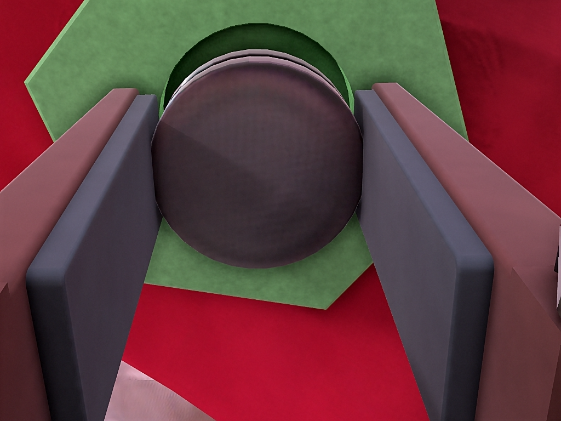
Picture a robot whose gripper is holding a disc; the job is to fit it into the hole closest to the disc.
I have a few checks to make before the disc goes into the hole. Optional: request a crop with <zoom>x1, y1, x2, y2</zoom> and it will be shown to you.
<zoom>70, 0, 410, 340</zoom>
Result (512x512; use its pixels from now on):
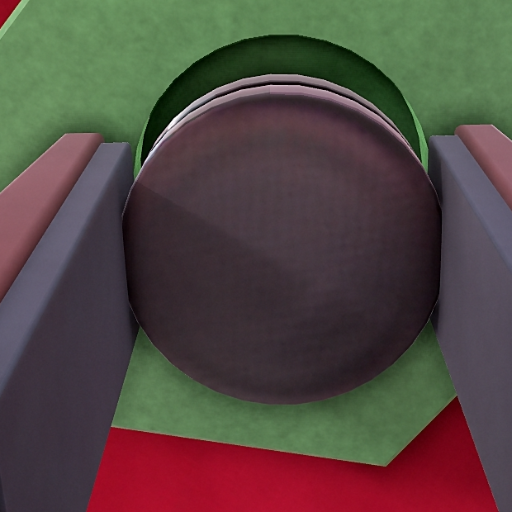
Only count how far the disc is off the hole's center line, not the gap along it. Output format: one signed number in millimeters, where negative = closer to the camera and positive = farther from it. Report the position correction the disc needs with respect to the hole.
-1.9
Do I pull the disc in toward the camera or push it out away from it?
Pull it in toward the camera, 1.9 mm.
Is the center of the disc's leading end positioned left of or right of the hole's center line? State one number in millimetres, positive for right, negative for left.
-0.5
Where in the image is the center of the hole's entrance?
(283, 187)
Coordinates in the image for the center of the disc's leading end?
(282, 223)
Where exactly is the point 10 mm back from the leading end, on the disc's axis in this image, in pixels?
(283, 250)
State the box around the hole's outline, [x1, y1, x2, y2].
[133, 35, 430, 324]
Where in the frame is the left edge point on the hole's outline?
(134, 199)
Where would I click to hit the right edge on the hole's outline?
(431, 175)
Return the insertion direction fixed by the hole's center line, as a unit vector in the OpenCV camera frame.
[-0.05, -0.38, 0.92]
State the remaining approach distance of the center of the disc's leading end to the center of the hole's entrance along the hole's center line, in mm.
Can't tell exactly when looking along the axis: probably 0 to 12 mm. A side view would help.
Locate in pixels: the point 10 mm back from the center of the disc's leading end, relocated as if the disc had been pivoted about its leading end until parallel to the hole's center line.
(284, 251)
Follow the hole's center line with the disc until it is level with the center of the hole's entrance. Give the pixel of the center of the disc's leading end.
(281, 203)
